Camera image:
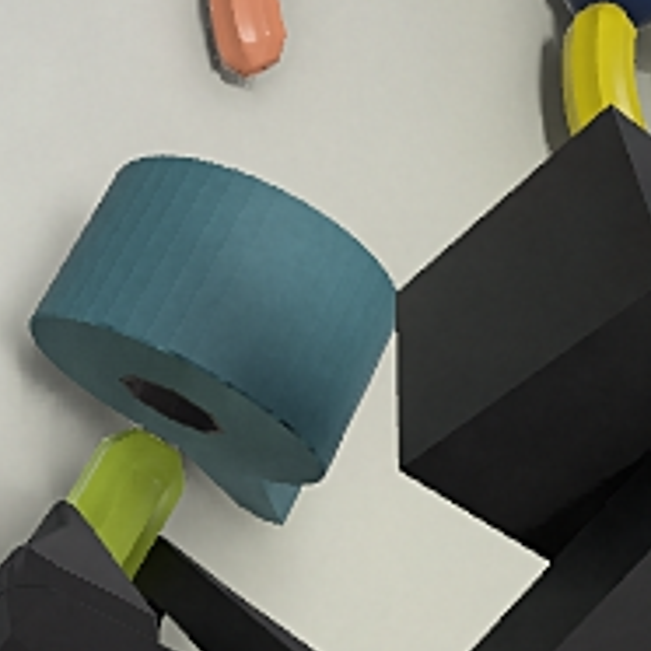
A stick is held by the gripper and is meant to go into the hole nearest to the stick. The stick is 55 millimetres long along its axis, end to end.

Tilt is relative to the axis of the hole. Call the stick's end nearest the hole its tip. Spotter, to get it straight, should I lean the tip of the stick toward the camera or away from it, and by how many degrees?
Away from the camera, 14.2°
